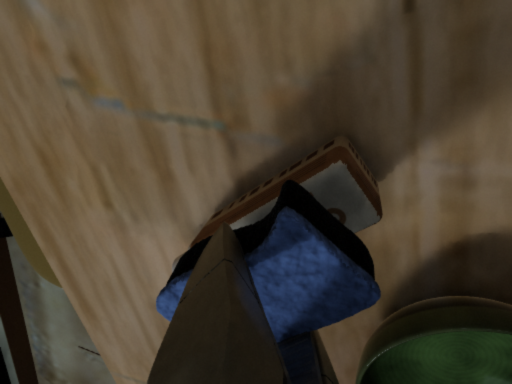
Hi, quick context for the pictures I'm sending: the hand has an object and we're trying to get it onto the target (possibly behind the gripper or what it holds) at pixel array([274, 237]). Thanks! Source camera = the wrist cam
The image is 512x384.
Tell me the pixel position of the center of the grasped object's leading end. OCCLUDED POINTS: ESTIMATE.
(266, 254)
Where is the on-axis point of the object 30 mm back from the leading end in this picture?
(261, 285)
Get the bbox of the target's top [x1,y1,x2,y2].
[189, 163, 380, 292]
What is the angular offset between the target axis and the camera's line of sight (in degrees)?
36°
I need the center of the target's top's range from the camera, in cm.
25.8 cm
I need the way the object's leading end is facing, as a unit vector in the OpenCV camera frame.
[0.14, -0.44, 0.89]
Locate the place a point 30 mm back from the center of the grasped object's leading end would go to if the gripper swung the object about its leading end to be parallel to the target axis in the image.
(255, 285)
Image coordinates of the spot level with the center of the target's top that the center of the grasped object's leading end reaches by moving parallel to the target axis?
(277, 227)
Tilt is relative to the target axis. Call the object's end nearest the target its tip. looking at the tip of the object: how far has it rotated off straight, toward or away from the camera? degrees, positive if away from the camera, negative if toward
+2°
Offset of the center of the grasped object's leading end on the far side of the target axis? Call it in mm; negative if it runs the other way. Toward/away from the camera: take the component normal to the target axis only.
-10.0
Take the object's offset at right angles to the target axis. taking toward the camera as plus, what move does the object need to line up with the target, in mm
-10.0 mm
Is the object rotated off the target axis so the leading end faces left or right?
left
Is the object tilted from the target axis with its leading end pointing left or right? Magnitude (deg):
left, 6°
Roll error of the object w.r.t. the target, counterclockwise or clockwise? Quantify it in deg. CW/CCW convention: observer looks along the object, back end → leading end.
counterclockwise, 7°
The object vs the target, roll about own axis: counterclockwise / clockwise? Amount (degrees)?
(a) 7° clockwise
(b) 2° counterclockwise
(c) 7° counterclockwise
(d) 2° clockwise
c
